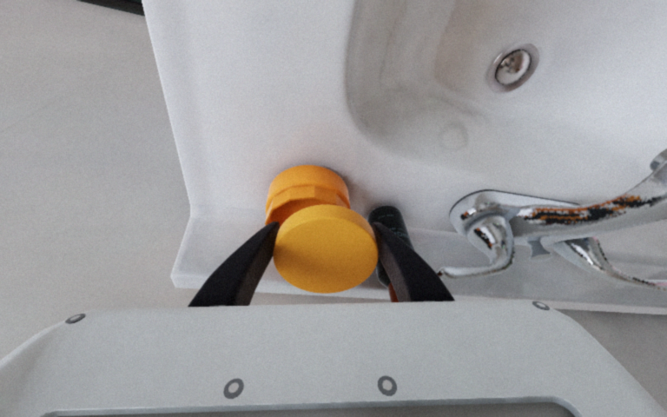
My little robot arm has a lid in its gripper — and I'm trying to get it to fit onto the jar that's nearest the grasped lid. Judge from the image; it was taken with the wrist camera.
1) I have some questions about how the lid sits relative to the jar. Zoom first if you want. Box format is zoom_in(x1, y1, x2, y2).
zoom_in(220, 120, 450, 350)
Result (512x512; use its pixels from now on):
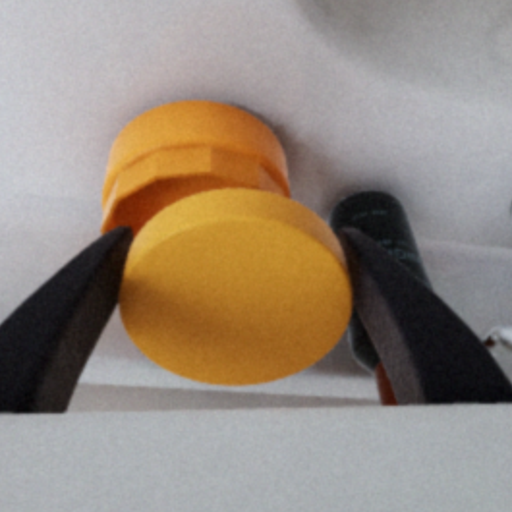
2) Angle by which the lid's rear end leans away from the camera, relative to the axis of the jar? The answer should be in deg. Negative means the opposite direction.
-11.3
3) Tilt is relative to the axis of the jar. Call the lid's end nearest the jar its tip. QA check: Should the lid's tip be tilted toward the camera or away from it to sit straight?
The tip should be tilted 11.3° toward the camera.
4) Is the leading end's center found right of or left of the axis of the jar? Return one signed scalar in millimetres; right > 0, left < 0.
13.8
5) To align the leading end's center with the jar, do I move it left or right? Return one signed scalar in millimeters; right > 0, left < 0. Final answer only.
-13.8
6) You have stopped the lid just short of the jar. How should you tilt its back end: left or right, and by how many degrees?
Right, 1.5°
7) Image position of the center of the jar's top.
(196, 240)
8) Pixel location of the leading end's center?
(236, 277)
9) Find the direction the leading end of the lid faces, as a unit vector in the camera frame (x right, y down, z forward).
[-0.03, -0.56, 0.83]
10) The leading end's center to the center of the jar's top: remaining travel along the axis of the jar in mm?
17.1 mm
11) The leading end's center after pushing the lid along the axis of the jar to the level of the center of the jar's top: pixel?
(235, 239)
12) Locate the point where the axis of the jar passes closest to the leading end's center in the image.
(195, 278)
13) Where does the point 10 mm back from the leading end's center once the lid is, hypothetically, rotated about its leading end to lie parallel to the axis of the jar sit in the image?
(237, 302)
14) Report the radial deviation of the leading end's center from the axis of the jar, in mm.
13.8
